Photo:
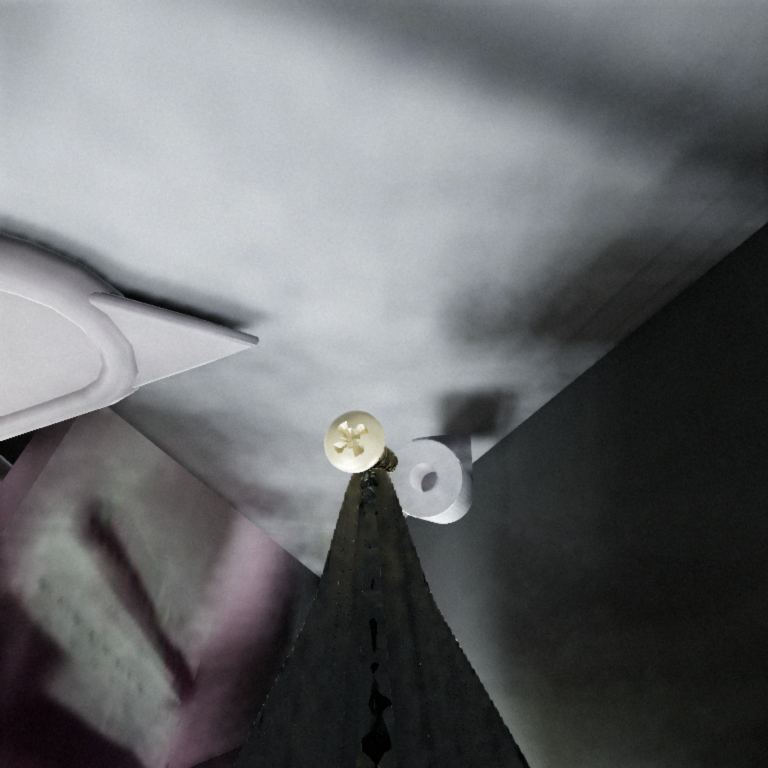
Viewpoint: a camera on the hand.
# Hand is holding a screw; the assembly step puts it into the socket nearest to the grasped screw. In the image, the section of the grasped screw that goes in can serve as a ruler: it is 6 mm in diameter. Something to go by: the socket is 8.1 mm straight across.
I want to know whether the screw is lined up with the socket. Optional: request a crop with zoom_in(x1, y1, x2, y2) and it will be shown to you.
zoom_in(310, 380, 460, 530)
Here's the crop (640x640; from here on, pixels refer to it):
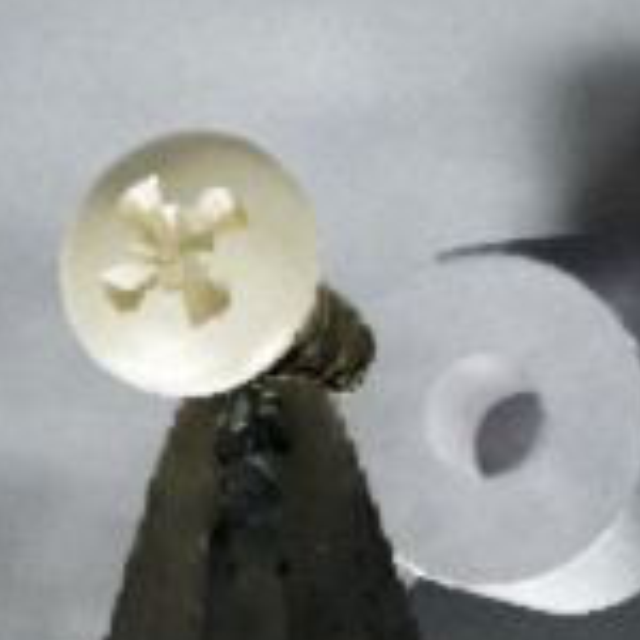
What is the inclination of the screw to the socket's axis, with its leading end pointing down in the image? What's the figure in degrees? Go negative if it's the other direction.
-0.6
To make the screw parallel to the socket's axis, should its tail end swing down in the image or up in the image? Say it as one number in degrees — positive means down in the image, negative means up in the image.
-0.6
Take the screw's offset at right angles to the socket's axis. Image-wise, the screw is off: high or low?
High
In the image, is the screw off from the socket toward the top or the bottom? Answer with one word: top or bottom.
top
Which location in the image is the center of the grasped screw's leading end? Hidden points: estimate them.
(324, 350)
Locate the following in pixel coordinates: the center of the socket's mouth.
(484, 415)
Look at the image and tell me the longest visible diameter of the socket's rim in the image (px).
123 px
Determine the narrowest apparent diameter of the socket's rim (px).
118 px
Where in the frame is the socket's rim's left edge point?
(425, 417)
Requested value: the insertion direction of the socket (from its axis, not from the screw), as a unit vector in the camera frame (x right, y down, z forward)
[0.27, 0.33, 0.91]
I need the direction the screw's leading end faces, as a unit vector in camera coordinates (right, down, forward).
[0.25, 0.32, 0.91]
